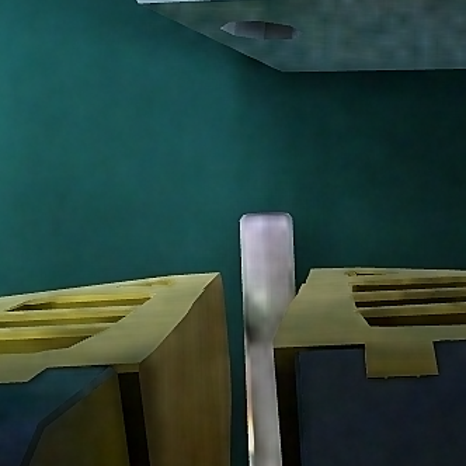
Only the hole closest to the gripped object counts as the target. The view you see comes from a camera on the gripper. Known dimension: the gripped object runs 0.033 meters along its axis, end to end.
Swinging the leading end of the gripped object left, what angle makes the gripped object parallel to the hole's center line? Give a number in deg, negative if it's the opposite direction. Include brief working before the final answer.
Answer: Leading end at (265, 214)
20 mm back along its center line: (273, 403)
If it were straight, that would be at (253, 402)
The difference has a component of 20.2 px right
At about 9.48 px/mm, that's 20.2 / 9.48 = 2.1 mm
Its back end leans asin(2.1 / 20) = 6° that way, so its leading end points left
=> -6

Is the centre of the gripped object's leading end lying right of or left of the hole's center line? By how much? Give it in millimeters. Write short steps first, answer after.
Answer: Leading end at (265, 214), hole at (261, 30)
Gap along the axis ≈ 19.2 mm
Pushed straight in, it lands at (277, 35)
Its miss has a component of 16.2 px right
Scale that way ≈ 9.41 px/mm
Offset = 16.2 / 9.41 = 1.7 mm
=> Right, 1.7 mm

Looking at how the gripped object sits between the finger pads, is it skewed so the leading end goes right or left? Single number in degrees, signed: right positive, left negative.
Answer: 0

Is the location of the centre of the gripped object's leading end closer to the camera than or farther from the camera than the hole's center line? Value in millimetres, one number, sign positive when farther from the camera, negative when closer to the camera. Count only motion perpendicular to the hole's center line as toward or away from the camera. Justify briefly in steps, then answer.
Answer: Leading end at (265, 214), hole at (261, 30)
Gap along the axis ≈ 19.2 mm
Pushed straight in, it lands at (277, 35)
Its miss has a component of 3.6 px farther from the camera
Scale that way ≈ 2.06 px/mm
Offset = 3.6 / 2.06 = 1.7 mm
=> 1.7
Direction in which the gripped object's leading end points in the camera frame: [-0.04, -1.00, 0.06]
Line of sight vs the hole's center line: 77 degrees
